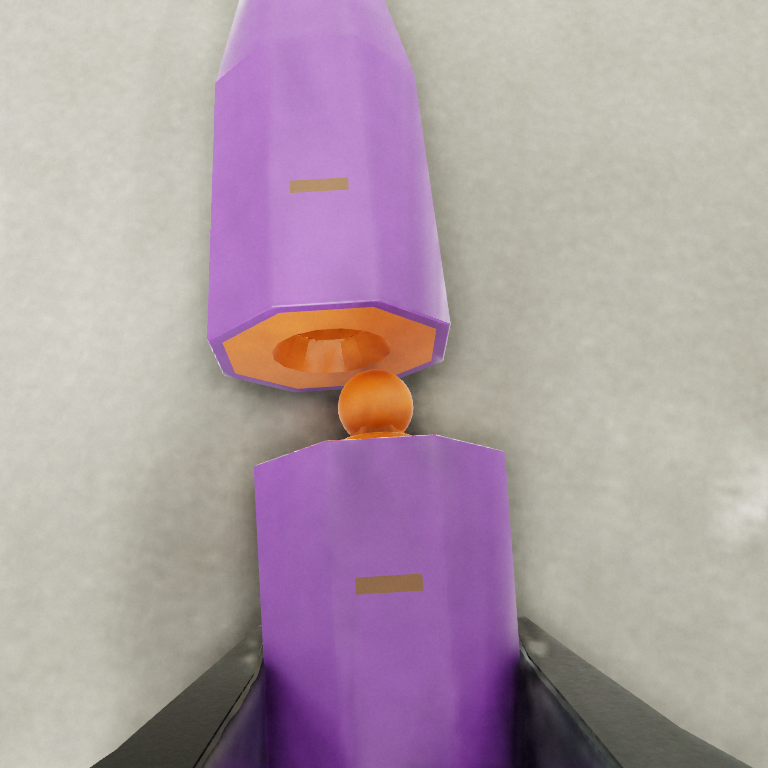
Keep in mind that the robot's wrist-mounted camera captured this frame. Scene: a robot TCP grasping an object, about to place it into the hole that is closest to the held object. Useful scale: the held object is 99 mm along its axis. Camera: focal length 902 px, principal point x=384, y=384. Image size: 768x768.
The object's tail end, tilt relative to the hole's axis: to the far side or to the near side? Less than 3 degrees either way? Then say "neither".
neither
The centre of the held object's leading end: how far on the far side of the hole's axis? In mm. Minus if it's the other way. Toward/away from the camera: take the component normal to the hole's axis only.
2.1
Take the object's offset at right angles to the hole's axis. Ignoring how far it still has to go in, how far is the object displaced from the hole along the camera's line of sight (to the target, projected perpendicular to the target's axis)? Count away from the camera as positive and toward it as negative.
+2.1 mm
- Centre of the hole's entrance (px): x=331, y=351
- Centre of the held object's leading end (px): x=373, y=372
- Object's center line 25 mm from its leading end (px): x=383, y=540
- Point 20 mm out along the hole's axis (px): x=339, y=485
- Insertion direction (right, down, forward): [-0.07, -0.94, 0.32]
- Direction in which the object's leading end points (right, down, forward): [-0.06, -0.94, 0.33]
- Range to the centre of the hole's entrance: 13.2 cm
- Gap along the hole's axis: 2.9 mm
